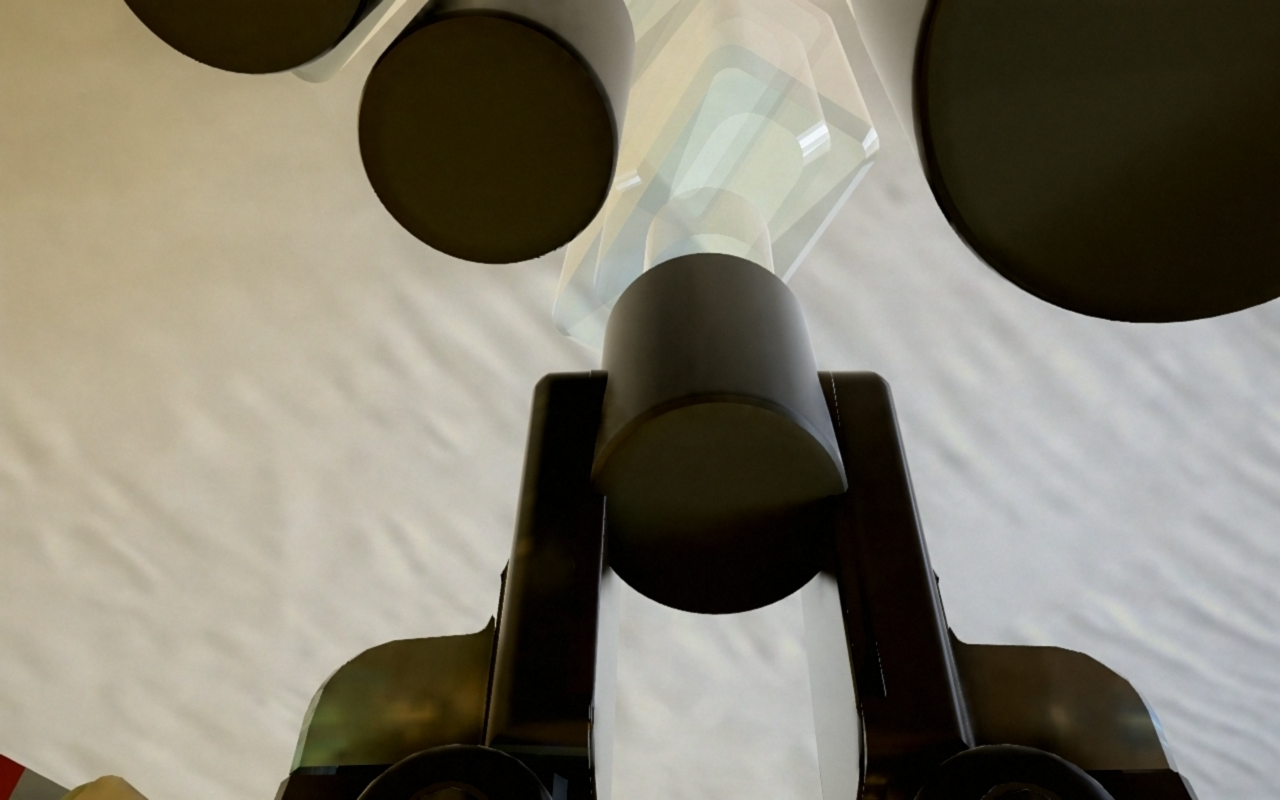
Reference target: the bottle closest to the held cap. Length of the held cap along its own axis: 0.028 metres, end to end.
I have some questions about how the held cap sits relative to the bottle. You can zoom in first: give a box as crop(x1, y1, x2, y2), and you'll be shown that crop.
crop(490, 80, 1050, 640)
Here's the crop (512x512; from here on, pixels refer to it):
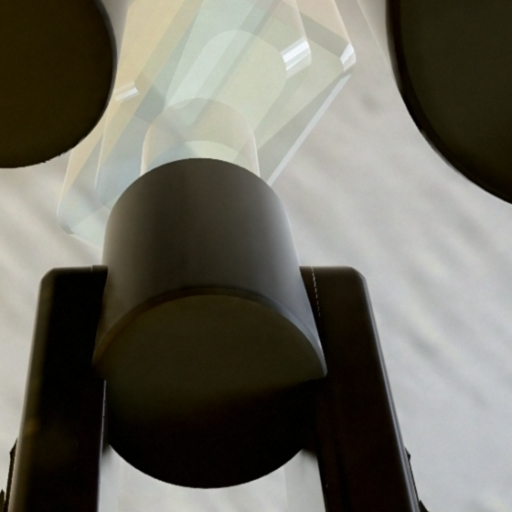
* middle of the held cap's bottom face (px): (197, 245)
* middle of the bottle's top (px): (199, 197)
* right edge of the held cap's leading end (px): (292, 243)
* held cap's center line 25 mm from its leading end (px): (207, 381)
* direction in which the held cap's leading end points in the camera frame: [0.02, -0.48, 0.88]
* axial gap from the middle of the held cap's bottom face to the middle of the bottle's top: 1.4 mm
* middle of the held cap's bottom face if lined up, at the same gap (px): (200, 203)
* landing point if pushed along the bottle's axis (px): (197, 239)

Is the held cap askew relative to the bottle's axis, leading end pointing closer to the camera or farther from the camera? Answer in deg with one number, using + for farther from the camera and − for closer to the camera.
2

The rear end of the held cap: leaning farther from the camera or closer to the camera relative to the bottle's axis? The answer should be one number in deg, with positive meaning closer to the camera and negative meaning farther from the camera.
2

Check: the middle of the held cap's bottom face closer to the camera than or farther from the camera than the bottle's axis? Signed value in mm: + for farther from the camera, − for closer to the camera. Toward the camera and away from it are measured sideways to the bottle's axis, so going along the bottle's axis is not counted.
4.8
